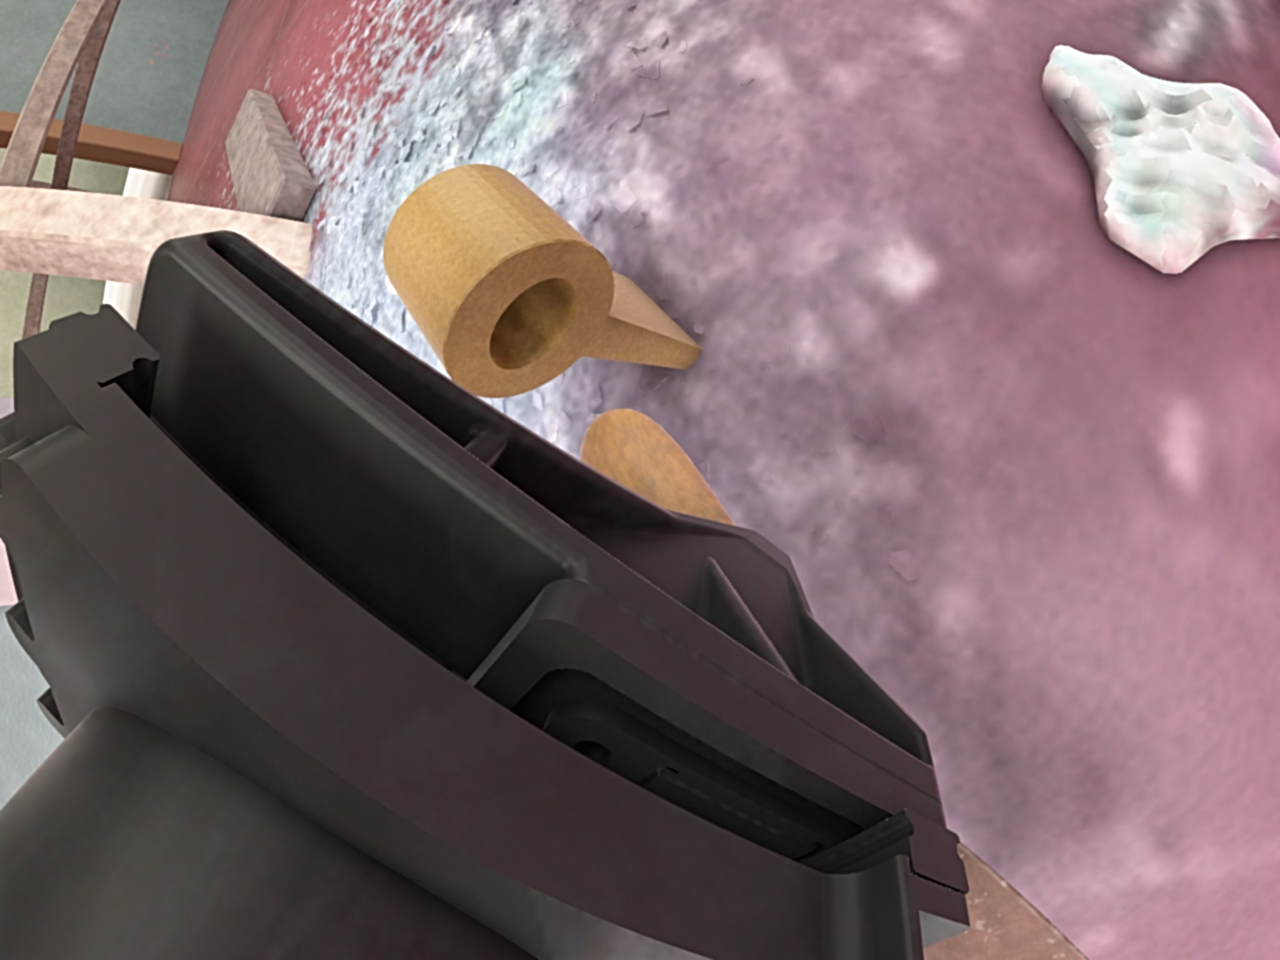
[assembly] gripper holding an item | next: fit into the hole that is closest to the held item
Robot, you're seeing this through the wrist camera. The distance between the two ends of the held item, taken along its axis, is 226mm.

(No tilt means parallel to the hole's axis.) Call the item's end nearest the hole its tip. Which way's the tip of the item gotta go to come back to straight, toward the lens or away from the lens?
Toward
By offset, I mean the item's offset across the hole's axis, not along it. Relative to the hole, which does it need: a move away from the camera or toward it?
toward
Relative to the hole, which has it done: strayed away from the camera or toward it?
away
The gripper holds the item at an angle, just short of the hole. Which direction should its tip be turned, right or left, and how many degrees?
Left, 6 degrees
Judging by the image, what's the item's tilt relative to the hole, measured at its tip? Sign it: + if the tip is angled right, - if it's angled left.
6°
